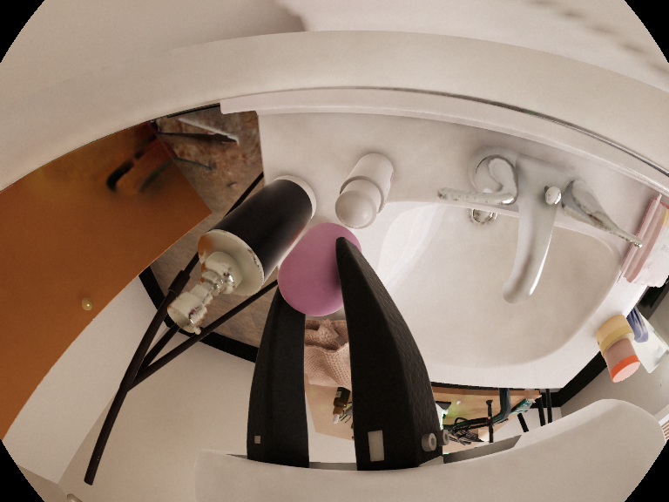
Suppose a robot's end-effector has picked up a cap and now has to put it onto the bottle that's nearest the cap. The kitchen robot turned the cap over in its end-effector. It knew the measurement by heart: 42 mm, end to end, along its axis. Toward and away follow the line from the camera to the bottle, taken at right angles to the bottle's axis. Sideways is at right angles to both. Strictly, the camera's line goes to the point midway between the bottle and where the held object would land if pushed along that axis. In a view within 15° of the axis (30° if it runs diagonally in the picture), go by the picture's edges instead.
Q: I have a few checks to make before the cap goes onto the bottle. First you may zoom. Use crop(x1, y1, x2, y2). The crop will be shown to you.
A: crop(280, 200, 390, 310)
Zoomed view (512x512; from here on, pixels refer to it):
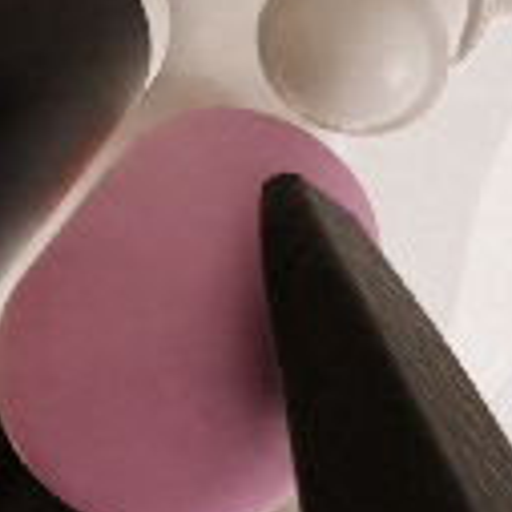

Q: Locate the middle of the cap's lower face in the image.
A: (237, 240)

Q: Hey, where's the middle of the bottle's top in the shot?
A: (335, 82)

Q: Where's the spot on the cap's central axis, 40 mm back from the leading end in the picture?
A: (130, 431)

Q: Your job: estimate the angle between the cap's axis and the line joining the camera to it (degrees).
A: 33°

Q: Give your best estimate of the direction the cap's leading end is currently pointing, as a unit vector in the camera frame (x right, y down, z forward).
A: [0.25, -0.47, 0.84]

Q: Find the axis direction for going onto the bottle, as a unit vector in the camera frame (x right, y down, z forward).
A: [0.27, -0.55, 0.79]

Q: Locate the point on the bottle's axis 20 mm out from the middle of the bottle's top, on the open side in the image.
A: (302, 150)

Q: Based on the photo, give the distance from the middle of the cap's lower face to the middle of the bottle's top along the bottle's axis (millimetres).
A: 34.0 mm

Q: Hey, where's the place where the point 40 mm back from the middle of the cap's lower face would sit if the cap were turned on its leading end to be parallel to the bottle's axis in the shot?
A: (125, 458)

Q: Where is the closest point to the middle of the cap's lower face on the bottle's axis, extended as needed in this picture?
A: (274, 207)

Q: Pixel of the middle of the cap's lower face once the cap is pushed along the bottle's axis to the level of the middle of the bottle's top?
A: (303, 113)

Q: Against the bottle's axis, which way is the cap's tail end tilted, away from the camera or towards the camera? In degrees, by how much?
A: towards, 6°

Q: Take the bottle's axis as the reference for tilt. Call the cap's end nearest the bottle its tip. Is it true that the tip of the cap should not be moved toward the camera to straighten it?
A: No

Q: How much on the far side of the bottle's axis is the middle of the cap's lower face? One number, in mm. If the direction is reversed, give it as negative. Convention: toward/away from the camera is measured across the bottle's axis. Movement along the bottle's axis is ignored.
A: 7.2
